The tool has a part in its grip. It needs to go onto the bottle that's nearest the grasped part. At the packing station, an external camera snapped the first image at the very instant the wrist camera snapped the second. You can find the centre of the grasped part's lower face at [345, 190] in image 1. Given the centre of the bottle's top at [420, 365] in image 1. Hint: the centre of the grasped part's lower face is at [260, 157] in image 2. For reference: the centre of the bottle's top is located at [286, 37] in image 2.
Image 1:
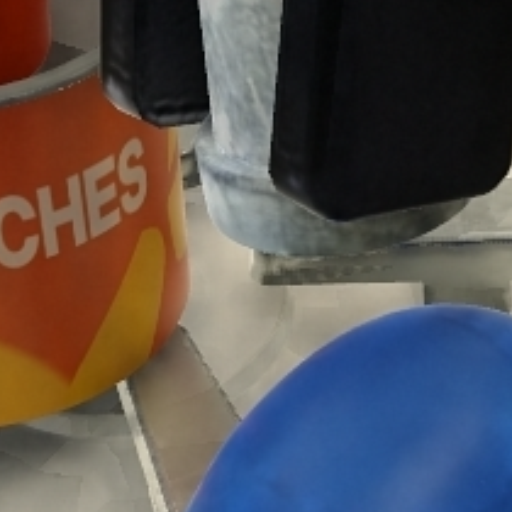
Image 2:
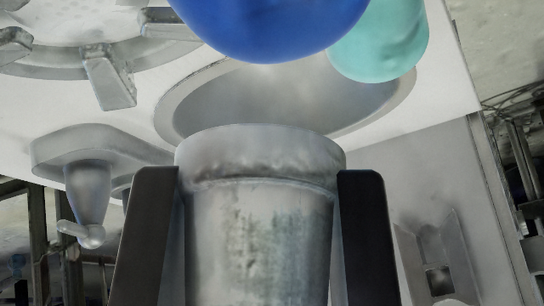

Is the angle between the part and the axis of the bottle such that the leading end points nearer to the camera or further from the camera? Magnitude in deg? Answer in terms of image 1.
11.0° nearer
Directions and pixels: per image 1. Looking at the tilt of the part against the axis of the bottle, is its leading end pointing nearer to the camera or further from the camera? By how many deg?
11.0° nearer
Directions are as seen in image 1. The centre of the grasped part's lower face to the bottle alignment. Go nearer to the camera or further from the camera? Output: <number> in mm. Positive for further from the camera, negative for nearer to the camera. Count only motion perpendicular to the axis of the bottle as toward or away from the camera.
-5
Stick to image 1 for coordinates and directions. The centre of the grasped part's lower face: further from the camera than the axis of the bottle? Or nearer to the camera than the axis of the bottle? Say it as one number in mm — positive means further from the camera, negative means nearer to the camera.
5
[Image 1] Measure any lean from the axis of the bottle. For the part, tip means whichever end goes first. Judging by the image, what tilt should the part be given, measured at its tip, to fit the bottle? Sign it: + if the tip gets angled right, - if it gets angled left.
-4.3°
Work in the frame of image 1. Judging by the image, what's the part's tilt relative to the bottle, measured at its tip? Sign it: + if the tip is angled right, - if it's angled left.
4.3°
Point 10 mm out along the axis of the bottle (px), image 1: [416, 287]
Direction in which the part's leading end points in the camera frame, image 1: [0.08, 0.82, 0.57]
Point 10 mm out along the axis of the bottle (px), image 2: [298, 94]
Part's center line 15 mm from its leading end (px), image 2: [257, 256]
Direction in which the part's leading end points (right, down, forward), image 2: [0.02, -0.93, 0.38]
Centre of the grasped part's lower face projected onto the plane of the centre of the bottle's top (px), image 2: [240, 50]
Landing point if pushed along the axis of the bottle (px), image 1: [358, 335]
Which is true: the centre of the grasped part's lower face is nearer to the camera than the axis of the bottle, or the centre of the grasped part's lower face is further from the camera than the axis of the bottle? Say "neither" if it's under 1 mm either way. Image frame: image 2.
Further
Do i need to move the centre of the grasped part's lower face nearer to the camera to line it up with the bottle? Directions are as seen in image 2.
Yes
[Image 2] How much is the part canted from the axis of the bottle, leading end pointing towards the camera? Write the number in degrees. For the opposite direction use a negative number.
-3.8
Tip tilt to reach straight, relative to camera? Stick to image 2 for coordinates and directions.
3.8° toward the camera.
